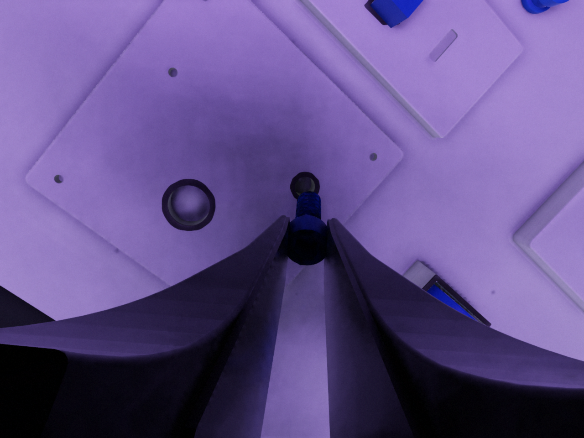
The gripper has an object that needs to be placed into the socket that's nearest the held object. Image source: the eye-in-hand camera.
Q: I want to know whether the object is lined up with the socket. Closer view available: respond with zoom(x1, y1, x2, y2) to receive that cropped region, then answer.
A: zoom(250, 160, 360, 270)
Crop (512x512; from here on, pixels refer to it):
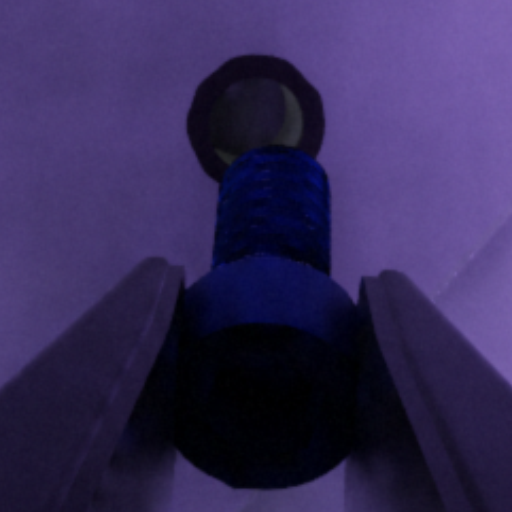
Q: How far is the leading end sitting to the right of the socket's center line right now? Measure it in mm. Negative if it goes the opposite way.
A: -3.6
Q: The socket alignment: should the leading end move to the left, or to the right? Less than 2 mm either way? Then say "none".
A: right
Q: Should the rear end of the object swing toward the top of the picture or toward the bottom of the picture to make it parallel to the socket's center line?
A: up
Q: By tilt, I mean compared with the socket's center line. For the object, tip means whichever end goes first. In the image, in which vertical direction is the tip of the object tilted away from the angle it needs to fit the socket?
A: Up
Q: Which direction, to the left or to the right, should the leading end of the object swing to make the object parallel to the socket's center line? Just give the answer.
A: left
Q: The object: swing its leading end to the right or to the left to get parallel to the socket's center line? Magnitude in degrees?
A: 10 deg left
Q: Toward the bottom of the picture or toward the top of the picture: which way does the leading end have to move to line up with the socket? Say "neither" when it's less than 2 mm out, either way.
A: neither
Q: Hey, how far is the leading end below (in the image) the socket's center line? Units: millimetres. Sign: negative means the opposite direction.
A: -0.2
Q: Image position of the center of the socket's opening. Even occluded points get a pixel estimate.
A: (256, 125)
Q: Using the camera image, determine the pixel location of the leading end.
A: (274, 190)
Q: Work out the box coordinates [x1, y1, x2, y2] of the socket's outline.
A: [208, 77, 303, 173]
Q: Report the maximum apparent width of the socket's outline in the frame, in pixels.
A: 97
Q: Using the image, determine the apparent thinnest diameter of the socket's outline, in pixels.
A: 93
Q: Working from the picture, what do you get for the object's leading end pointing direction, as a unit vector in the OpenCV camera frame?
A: [0.06, -0.52, 0.85]
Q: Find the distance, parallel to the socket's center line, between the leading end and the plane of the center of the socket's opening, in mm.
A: Hard to tell from nearly end-on: roughly 16 to 34 mm. A look from the side would help.
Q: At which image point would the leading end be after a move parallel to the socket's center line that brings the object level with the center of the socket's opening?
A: (217, 124)
